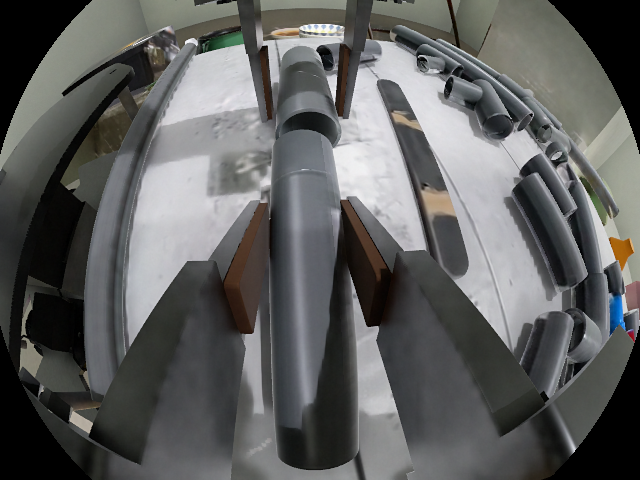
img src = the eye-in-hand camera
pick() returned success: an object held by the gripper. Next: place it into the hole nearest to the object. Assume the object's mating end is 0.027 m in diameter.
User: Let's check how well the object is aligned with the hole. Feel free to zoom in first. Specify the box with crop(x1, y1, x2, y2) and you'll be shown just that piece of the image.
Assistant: crop(170, 60, 500, 390)
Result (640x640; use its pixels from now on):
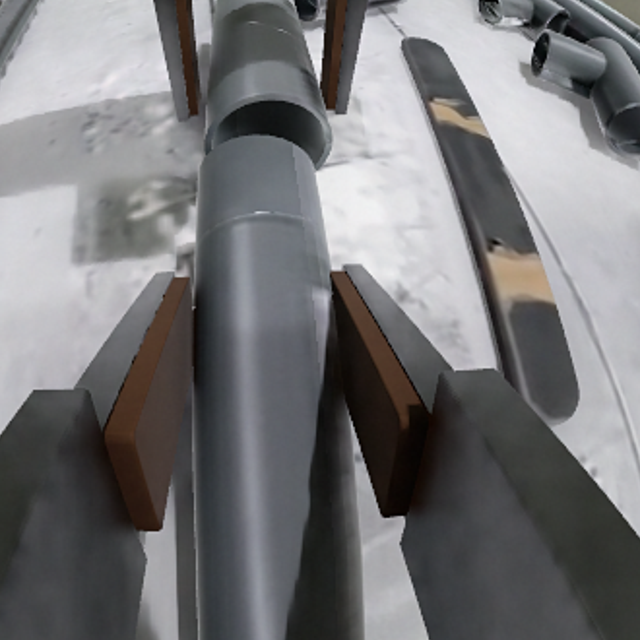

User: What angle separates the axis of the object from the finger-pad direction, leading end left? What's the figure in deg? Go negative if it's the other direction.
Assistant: 0

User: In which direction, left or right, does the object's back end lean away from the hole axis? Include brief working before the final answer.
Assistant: Leading end at [256, 178]
50 mm back along its center line: [263, 390]
If it were straight, that would be at [273, 388]
The difference has a component of 9.8 px left
At about 5.75 px/mm, that's 9.8 / 5.75 = 1.7 mm
Its back end leans asin(1.7 / 50) = 2° that way, so its leading end points right
Answer: Left

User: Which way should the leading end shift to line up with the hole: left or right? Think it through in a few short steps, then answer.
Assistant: Leading end at [256, 178], hole at [268, 145]
Gap along the axis ≈ 15.5 mm
Pushed straight in, it lands at [253, 137]
Its miss has a component of 14.1 px left
Scale that way ≈ 3.95 px/mm
Offset = 14.1 / 3.95 = 3.6 mm
Answer: Right

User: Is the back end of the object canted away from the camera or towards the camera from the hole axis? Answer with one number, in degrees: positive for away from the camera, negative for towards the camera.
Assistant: 1

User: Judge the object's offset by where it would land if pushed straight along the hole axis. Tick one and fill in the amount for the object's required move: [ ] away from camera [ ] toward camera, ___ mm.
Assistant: Away from camera, 3.2 mm

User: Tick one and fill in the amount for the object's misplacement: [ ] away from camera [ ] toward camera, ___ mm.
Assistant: Toward camera, 3.2 mm
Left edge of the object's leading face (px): [198, 183]
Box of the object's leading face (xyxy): [198, 134, 315, 215]
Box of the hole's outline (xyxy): [212, 98, 325, 183]
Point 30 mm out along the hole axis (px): [277, 234]
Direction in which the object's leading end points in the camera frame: [-0.06, -0.92, 0.38]
